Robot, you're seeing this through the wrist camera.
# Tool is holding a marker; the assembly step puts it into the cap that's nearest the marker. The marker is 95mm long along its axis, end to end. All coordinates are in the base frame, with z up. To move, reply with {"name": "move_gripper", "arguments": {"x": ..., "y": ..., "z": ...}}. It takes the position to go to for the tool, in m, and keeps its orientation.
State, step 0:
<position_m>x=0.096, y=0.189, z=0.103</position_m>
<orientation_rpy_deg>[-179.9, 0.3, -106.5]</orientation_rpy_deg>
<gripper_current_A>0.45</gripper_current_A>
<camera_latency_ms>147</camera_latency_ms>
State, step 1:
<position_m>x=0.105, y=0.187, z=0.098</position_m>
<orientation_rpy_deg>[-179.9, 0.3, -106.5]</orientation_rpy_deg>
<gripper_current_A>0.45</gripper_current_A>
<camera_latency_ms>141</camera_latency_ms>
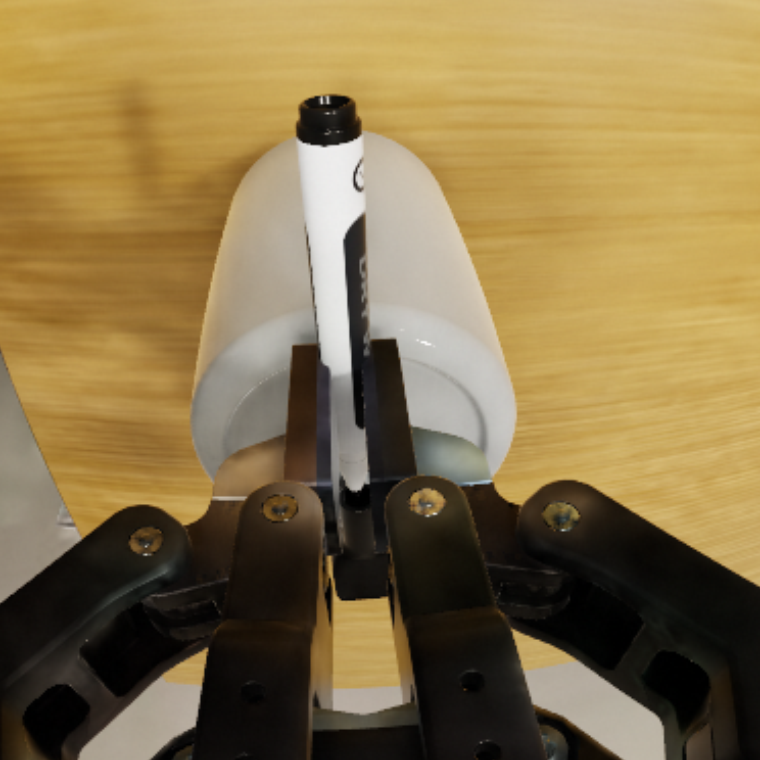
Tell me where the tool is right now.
x=0.105, y=0.187, z=0.098

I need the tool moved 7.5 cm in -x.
{"name": "move_gripper", "arguments": {"x": 0.030, "y": 0.187, "z": 0.098}}
